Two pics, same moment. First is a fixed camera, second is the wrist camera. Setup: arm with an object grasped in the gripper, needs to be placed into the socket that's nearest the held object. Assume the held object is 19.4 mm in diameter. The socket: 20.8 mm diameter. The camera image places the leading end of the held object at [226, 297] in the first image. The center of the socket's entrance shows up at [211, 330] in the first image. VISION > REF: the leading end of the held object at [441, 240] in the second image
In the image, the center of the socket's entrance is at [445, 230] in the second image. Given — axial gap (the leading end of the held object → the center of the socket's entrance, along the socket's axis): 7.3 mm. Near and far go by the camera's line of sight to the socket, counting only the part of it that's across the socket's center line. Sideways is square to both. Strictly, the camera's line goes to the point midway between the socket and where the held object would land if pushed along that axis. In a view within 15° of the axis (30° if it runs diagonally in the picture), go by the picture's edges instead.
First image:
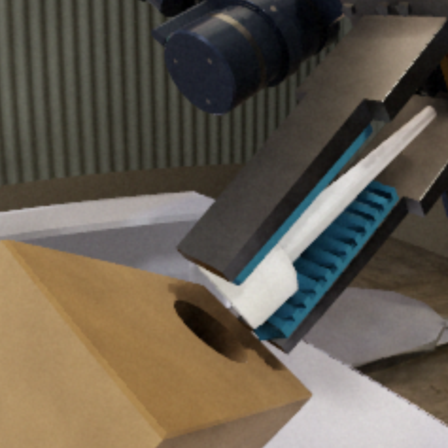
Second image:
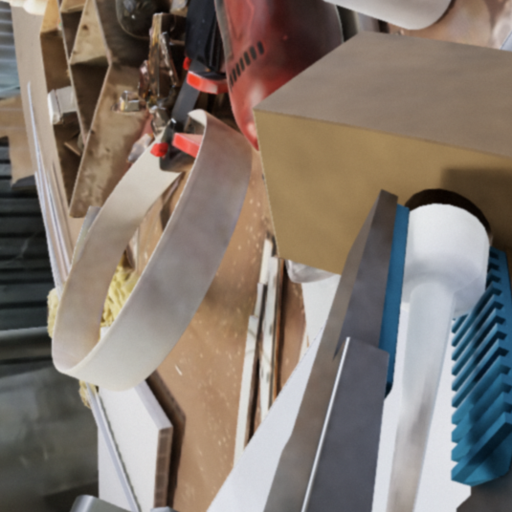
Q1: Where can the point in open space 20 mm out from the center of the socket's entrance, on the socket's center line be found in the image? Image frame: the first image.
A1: [268, 261]
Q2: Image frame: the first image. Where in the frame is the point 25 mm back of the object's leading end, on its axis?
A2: [306, 224]
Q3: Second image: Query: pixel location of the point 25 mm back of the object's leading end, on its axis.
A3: [427, 335]
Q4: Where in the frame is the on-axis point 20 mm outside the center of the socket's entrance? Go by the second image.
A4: [408, 289]
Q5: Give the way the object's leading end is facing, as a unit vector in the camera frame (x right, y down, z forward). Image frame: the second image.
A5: [0.15, -0.70, 0.70]
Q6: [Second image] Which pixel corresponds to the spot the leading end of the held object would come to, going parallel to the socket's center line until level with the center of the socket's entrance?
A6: [454, 220]
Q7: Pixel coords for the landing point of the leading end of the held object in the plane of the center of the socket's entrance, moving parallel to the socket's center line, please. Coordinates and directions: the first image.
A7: [206, 321]
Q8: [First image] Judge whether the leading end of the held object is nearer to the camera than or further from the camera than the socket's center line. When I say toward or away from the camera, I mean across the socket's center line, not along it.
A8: further
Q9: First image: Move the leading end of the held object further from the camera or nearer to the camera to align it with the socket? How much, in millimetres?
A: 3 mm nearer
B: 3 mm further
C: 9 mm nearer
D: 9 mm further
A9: A
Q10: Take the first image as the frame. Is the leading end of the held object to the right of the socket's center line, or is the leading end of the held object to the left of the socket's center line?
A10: left
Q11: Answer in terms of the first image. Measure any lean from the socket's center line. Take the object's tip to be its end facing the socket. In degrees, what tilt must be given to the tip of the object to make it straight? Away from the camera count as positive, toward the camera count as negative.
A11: +14°
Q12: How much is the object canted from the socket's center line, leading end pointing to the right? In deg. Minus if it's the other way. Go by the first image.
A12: -9
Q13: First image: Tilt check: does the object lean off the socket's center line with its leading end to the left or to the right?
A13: left
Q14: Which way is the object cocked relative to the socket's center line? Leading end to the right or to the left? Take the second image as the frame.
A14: left
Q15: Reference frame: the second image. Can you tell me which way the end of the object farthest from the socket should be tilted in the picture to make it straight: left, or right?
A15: Left
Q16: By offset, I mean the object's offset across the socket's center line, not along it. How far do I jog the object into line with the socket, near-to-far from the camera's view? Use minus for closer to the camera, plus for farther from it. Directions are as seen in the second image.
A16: +4 mm
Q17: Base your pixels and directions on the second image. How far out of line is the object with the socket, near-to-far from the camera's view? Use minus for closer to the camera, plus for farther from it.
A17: -4 mm
